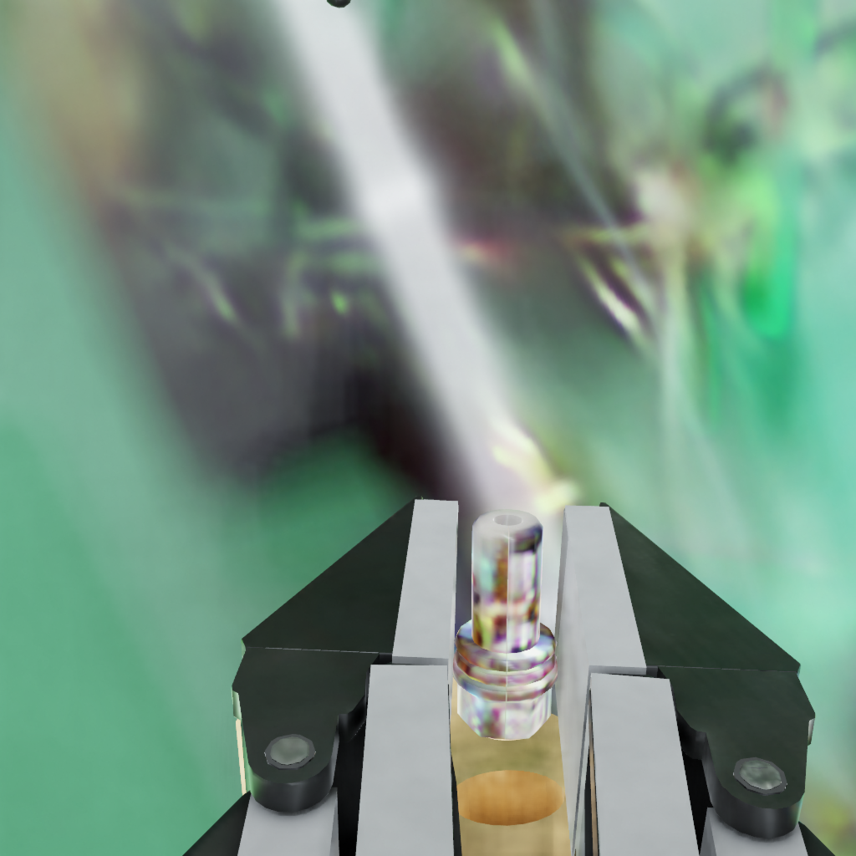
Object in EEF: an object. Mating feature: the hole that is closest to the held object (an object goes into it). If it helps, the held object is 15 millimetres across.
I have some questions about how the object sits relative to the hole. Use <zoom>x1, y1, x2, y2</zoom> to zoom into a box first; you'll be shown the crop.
<zoom>240, 356, 740, 856</zoom>
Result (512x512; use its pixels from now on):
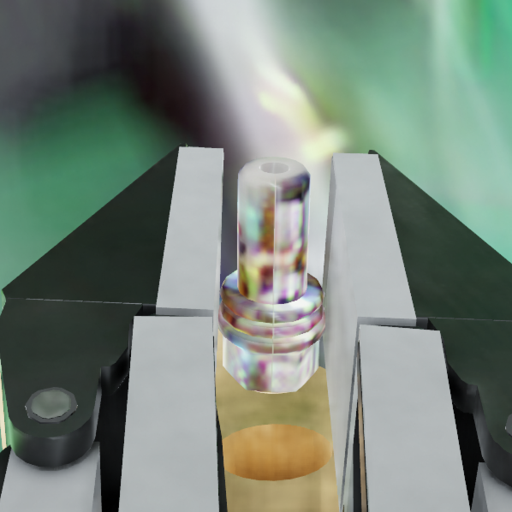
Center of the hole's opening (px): [273, 450]
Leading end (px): [270, 371]
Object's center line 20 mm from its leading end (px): [272, 243]
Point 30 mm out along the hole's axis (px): [260, 239]
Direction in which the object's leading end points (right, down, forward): [0.00, 0.96, 0.29]
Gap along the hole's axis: 9.5 mm
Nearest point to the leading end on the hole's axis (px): [269, 385]
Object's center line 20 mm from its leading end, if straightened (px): [261, 233]
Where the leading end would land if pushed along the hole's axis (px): [274, 435]
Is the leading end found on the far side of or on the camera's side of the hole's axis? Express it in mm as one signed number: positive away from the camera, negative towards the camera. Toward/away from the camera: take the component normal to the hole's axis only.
4.7
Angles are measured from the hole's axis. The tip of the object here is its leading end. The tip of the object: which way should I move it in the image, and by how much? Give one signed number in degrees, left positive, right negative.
-4°
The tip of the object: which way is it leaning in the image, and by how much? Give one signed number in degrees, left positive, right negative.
4°
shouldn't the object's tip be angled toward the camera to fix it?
yes
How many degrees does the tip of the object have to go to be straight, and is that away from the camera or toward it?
10°, toward the camera
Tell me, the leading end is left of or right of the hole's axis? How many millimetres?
0.3 mm right
